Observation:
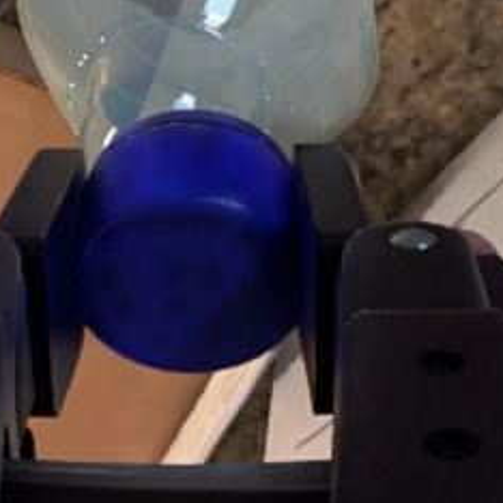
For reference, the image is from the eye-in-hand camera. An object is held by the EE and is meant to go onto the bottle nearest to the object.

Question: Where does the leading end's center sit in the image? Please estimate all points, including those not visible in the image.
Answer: [192, 194]
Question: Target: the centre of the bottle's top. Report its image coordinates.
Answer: [148, 174]
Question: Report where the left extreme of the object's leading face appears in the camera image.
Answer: [89, 172]
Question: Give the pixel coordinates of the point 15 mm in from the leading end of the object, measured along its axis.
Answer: [191, 263]
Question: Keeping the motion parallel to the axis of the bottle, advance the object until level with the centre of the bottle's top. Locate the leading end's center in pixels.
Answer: [197, 174]
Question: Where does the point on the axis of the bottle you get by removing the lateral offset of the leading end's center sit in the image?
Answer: [141, 194]
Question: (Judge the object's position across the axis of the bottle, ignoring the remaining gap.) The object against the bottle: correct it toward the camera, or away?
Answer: away
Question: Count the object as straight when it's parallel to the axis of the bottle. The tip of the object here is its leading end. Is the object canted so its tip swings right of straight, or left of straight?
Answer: Left
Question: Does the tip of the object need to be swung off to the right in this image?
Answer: Yes.
